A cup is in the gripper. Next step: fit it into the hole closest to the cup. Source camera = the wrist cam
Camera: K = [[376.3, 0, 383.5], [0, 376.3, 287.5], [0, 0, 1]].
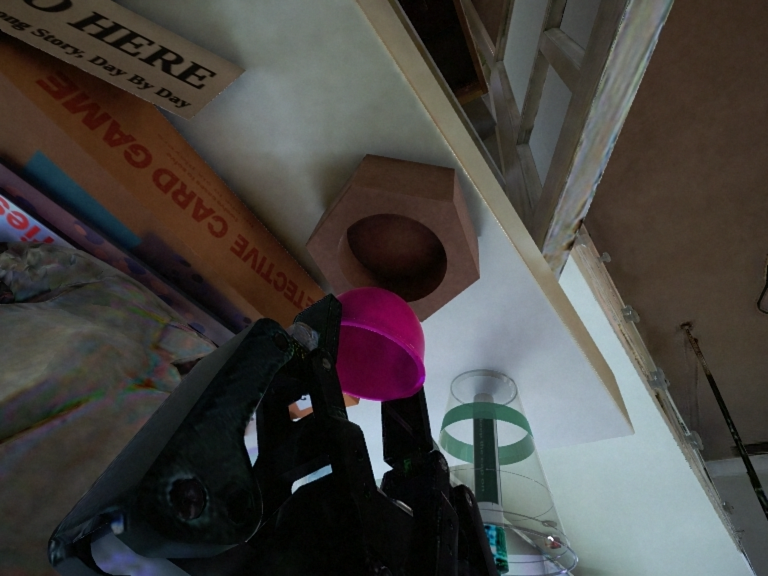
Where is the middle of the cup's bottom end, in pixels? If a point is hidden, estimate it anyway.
x=379, y=310
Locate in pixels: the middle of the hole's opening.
x=391, y=262
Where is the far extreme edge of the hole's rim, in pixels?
x=381, y=301
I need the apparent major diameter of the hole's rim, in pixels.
111
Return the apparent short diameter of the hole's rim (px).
88
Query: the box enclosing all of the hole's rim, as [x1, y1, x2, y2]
[337, 213, 447, 303]
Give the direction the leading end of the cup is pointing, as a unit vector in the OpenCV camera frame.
[0.24, -0.68, 0.70]
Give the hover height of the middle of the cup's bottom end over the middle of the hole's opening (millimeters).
14.2
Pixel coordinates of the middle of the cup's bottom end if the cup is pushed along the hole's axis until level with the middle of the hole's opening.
x=383, y=292
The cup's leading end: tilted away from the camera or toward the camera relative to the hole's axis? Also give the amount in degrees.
4° toward
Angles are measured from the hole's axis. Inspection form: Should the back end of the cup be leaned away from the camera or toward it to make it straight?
The back end should be leaned 4° toward the camera.
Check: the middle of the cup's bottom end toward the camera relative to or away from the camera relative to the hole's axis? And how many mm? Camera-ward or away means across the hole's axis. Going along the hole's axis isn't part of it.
21.2 mm away
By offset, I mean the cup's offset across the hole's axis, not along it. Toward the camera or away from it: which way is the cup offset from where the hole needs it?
Away
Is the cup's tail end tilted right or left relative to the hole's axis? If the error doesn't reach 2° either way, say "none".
left
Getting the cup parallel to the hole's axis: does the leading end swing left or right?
left
